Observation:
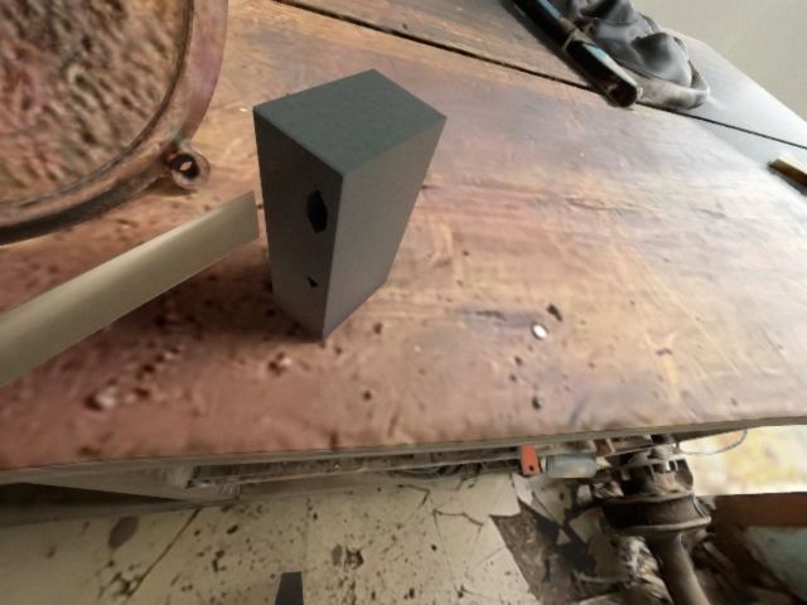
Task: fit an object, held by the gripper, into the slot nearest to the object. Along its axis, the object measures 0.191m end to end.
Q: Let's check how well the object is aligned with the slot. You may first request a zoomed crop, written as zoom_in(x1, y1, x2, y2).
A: zoom_in(20, 0, 410, 390)
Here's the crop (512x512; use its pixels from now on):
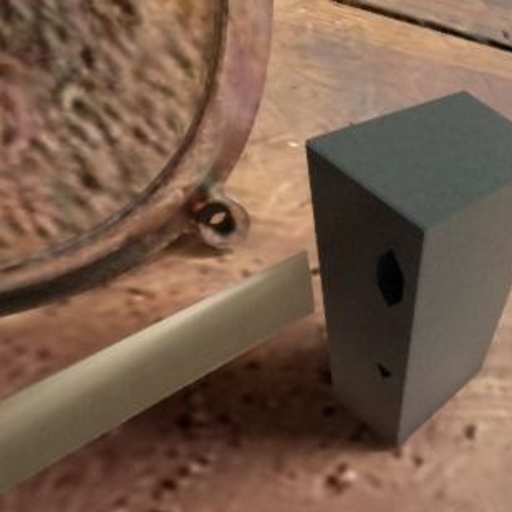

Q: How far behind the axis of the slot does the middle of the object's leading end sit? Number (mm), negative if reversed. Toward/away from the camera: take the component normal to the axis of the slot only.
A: 0.2

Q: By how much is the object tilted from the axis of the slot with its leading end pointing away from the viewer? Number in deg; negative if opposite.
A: 0

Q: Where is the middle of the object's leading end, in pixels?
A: [310, 283]

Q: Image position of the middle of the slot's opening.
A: [389, 280]

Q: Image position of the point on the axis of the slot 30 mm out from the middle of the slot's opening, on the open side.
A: [234, 375]

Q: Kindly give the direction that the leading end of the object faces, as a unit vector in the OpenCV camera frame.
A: [0.58, -0.59, 0.57]

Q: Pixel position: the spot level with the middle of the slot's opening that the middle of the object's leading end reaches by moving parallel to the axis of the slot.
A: [370, 250]

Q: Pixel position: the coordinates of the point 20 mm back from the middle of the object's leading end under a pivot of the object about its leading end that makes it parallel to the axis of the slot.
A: [184, 351]
